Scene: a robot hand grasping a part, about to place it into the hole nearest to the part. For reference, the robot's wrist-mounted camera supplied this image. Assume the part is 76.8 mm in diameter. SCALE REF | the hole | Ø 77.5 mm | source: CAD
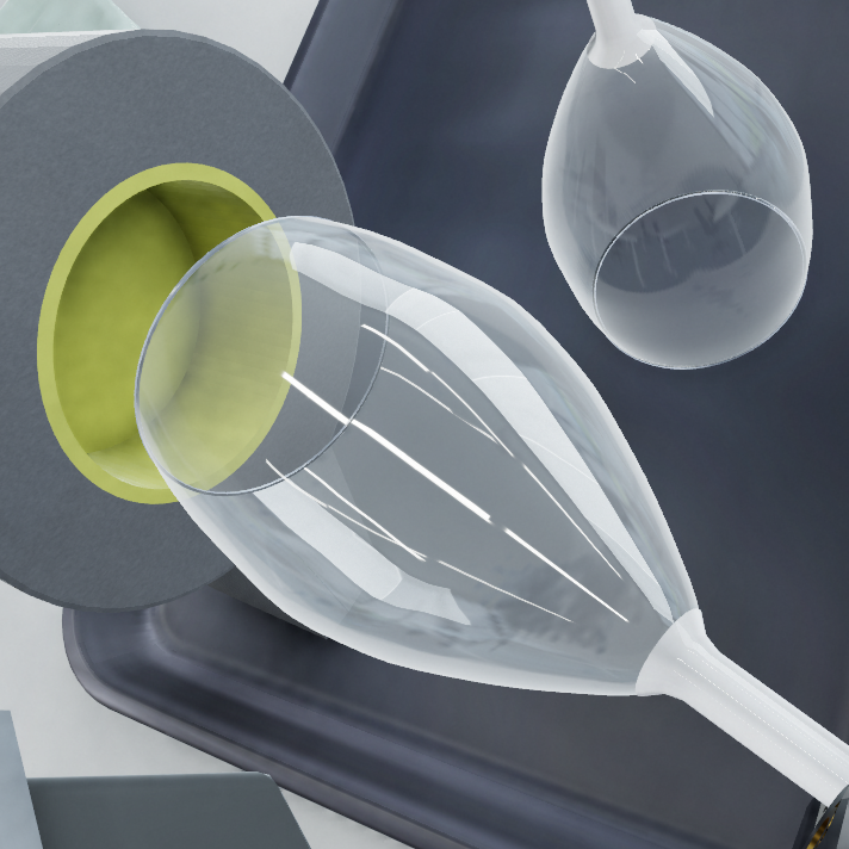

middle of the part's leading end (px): (272, 363)
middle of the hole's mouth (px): (189, 339)
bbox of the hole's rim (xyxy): [54, 180, 292, 488]
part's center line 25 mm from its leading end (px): (339, 412)
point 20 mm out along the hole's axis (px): (246, 353)
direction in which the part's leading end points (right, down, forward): [-0.66, -0.47, 0.59]
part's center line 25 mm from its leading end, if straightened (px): (357, 383)
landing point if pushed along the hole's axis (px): (187, 342)

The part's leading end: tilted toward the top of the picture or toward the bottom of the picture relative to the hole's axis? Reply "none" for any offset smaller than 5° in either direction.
up

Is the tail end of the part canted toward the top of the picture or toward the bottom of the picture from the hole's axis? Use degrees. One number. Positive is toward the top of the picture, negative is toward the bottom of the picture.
-16

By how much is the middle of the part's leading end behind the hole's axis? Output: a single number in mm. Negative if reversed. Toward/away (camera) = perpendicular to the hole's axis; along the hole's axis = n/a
-0.4

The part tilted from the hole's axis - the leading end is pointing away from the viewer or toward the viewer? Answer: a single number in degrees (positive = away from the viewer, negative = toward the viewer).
+6

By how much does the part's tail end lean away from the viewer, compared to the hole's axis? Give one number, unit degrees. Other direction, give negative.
-6

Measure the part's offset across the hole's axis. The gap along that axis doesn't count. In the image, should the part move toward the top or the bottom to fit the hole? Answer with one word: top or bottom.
top

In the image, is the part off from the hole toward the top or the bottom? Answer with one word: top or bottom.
bottom
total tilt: 17°
